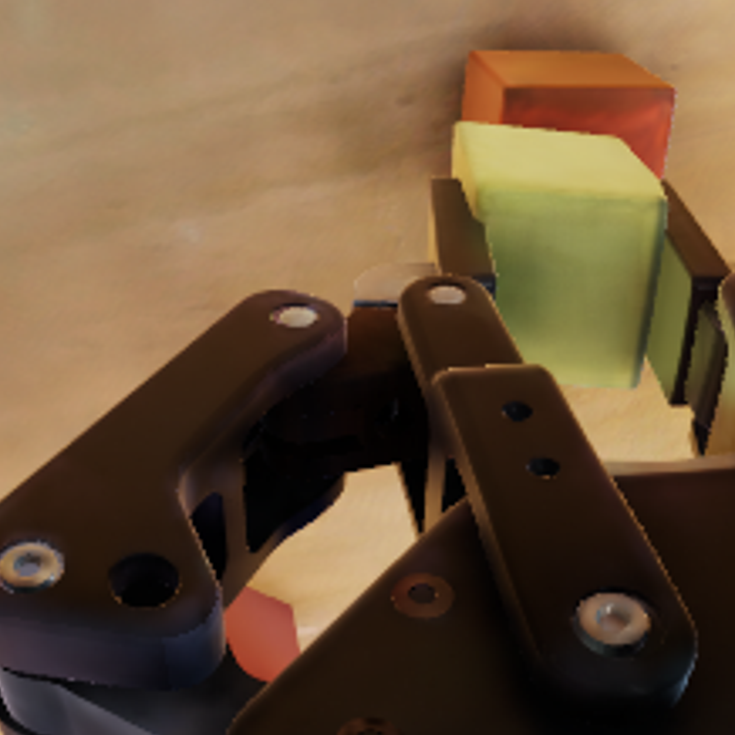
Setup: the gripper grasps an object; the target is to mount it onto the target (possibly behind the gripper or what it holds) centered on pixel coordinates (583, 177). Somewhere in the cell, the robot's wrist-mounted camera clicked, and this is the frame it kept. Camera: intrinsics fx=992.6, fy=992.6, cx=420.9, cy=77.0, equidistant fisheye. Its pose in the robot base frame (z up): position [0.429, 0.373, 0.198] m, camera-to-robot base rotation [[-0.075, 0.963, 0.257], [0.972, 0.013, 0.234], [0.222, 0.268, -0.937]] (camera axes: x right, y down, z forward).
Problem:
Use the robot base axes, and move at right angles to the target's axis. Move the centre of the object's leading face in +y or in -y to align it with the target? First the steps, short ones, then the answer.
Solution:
Move right ≈ 16.4 mm, along [-0.08, 1.00, 0.00]
Move down in the image ≈ 0.7 mm, along [1.00, 0.08, 0.00]
y: 16.4 × 1.0 + 0.7 × 0.08 = 16.5 mm
Answer: +y
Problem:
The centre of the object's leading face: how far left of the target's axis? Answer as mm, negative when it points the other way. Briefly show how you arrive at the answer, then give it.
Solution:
Leading end at [531, 214], target at [583, 177]
Gap along the axis ≈ 16.3 mm
Pushed straight on, it lands at [504, 181]
Its miss has a component of 79.5 px left
Scale that way ≈ 4.85 px/mm
Offset = 79.5 / 4.85 = 16.4 mm
Answer: 16.4
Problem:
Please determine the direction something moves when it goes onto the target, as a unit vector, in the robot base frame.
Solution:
[0.00, 0.00, -1.00]
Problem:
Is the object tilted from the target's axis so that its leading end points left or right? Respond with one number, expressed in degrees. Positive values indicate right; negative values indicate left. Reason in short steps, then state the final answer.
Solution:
Leading end at [531, 214]
20 mm back along its center line: [538, 266]
If it were straight, that would be at [571, 263]
The difference has a component of 31.3 px left
At about 5.92 px/mm, that's 31.3 / 5.92 = 5.3 mm
Its rear end leans asin(5.3 / 20) = 15° that way, so its leading end points right
Answer: 15
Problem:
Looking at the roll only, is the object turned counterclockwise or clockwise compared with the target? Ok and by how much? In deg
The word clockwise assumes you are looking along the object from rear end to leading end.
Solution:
2° counterclockwise
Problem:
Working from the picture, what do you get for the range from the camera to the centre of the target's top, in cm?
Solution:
19.7 cm
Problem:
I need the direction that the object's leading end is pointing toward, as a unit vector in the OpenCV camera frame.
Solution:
[0.04, -0.29, 0.96]
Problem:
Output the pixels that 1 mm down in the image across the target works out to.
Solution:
4.7
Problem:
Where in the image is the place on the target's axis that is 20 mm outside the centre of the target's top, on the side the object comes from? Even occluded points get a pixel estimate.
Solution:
[623, 216]
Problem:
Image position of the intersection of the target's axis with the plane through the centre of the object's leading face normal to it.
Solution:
[615, 208]
